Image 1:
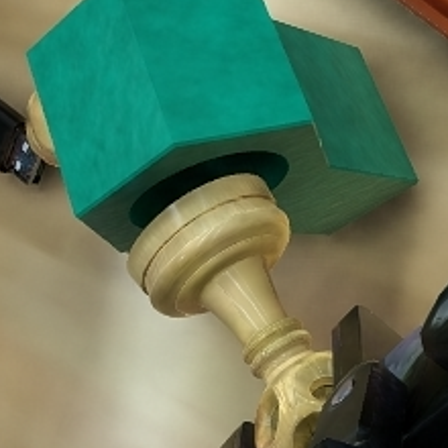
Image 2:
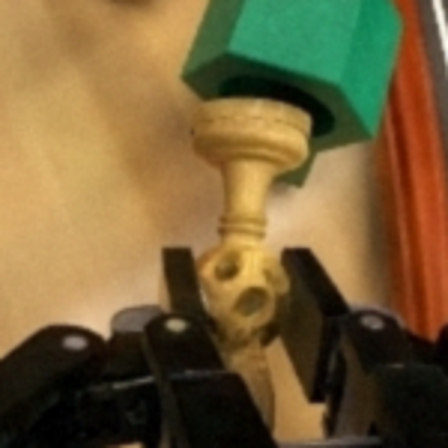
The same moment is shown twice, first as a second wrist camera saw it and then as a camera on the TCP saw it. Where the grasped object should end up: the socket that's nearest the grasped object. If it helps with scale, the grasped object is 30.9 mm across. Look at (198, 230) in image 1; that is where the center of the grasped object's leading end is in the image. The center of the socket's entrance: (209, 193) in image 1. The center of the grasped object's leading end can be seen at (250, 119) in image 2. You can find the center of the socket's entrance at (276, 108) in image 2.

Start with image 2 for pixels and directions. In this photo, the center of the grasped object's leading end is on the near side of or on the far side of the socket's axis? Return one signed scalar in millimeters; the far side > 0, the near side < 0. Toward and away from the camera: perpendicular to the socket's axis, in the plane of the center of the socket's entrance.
0
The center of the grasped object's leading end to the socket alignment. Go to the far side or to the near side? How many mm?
0 mm
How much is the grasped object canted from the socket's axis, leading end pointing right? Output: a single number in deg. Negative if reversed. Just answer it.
-15.2
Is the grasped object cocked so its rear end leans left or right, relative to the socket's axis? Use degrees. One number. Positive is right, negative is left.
15.2
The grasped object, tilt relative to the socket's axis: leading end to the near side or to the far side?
near side
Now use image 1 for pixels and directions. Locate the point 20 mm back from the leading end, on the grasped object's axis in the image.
(256, 314)
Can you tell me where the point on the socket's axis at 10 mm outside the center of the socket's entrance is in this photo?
(226, 241)
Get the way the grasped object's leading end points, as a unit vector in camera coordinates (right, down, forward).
[-0.50, -0.72, 0.48]
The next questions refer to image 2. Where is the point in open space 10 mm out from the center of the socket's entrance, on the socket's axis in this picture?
(264, 143)
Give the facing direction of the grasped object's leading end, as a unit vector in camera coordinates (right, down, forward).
[0.11, -0.97, 0.20]
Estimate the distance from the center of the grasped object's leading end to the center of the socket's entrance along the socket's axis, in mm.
5
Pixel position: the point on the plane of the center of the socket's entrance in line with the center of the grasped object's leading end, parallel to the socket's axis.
(256, 102)
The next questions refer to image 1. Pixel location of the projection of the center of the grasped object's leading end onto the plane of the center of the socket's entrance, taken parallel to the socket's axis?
(189, 206)
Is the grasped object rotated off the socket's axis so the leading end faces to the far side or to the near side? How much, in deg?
6.4 degrees to the far side
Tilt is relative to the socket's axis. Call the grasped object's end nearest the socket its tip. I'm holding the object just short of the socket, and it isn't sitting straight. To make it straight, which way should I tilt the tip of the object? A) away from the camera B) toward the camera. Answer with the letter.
B
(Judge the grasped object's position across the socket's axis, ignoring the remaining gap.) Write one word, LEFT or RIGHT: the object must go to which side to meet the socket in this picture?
RIGHT
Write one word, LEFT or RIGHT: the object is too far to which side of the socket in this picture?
LEFT
